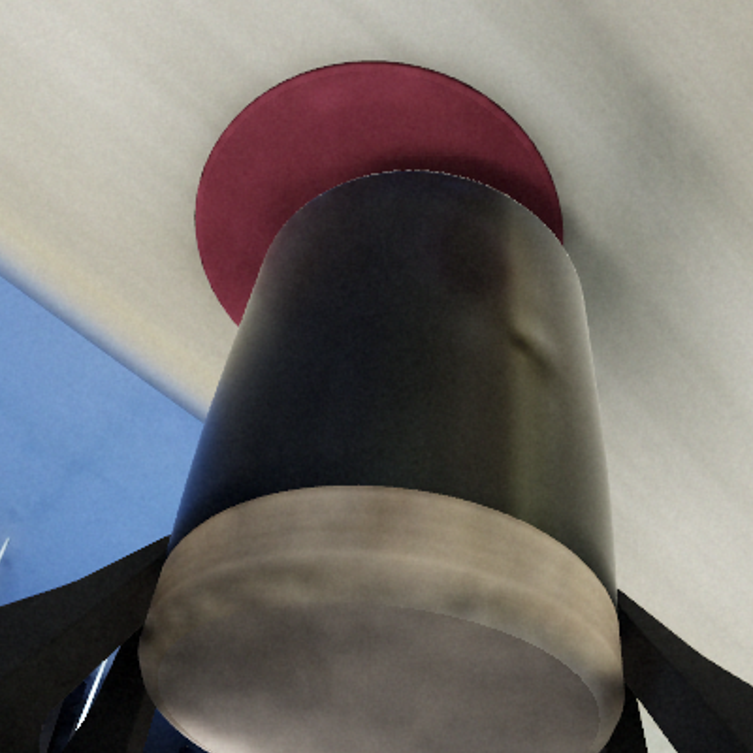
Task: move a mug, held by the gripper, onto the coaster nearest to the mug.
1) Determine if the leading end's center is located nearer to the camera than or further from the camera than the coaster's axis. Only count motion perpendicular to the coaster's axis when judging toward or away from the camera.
further
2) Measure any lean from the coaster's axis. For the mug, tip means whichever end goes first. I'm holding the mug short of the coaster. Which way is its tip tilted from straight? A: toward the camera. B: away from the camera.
A
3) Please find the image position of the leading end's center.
[419, 317]
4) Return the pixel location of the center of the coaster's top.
[377, 242]
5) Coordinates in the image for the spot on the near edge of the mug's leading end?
[446, 170]
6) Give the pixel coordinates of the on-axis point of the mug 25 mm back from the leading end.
[412, 387]
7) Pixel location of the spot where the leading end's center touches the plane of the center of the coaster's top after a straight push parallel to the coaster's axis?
[423, 285]
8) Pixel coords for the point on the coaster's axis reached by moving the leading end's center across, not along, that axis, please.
[370, 273]
